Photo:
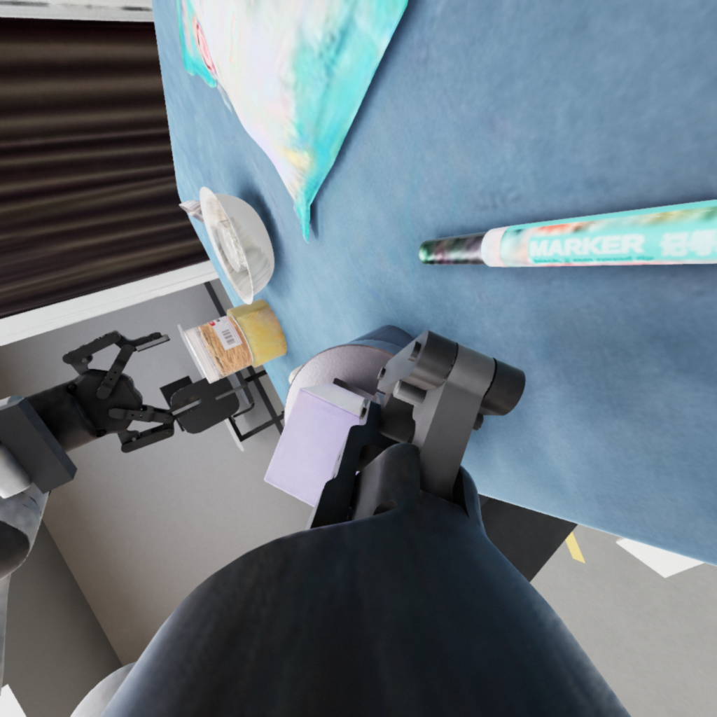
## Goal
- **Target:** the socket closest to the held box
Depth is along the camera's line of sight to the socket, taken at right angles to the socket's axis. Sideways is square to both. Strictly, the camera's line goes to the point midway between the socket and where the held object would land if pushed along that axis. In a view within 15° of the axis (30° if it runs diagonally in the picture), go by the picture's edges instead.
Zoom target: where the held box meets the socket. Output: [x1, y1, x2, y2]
[270, 340, 480, 550]
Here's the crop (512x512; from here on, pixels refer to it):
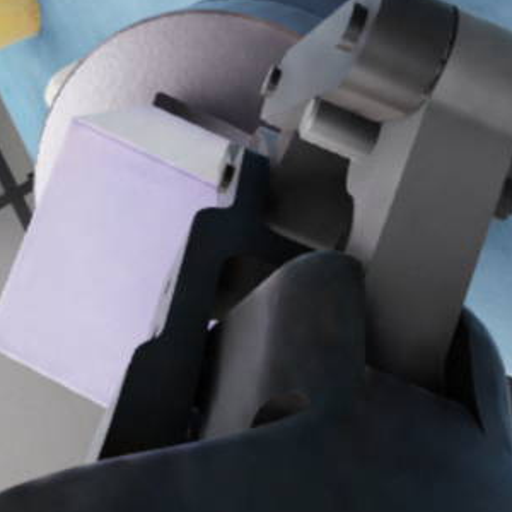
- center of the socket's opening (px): (210, 218)
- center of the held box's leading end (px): (195, 233)
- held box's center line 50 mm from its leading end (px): (132, 284)
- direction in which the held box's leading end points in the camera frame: [0.23, 0.02, 0.97]
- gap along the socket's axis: 9.3 mm
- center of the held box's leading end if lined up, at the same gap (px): (196, 230)
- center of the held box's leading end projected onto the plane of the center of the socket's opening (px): (209, 220)
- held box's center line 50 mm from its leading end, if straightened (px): (99, 321)
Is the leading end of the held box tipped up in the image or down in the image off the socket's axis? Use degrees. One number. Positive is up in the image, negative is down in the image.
-1.1
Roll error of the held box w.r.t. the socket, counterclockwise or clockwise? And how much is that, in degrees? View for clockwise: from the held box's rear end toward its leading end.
counterclockwise, 0.2°
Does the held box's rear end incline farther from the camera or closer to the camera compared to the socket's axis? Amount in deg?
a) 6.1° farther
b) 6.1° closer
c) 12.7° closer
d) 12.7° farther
c
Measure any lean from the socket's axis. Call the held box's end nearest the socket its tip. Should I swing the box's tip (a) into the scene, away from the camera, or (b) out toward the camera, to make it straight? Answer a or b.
b
